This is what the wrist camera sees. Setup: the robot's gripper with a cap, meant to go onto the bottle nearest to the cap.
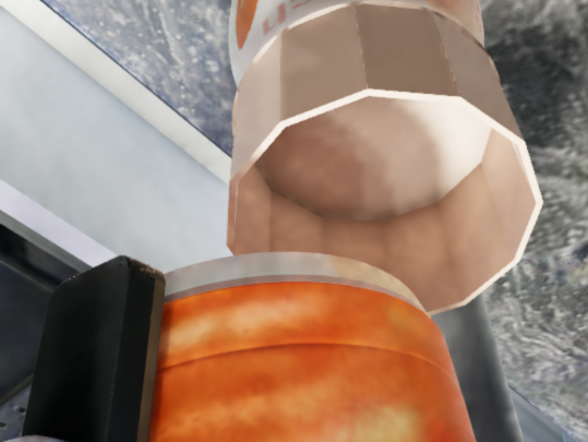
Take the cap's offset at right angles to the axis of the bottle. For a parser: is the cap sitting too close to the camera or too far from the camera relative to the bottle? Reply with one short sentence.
It is too far from the camera.

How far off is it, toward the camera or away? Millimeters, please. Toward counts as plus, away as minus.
-14.0 mm

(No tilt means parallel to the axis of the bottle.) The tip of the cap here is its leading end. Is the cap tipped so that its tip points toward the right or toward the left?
Its tip points toward the left.

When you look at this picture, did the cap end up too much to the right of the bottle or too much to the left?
left

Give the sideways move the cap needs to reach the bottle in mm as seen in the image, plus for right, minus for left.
+26.3 mm

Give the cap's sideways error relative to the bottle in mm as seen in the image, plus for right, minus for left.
-26.3 mm

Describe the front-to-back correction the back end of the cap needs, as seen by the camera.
Leaning toward the camera

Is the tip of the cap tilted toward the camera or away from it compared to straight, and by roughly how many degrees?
Toward the camera, 10°

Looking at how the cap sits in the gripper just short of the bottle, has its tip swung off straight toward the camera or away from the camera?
Its tip has swung 10° toward the camera.
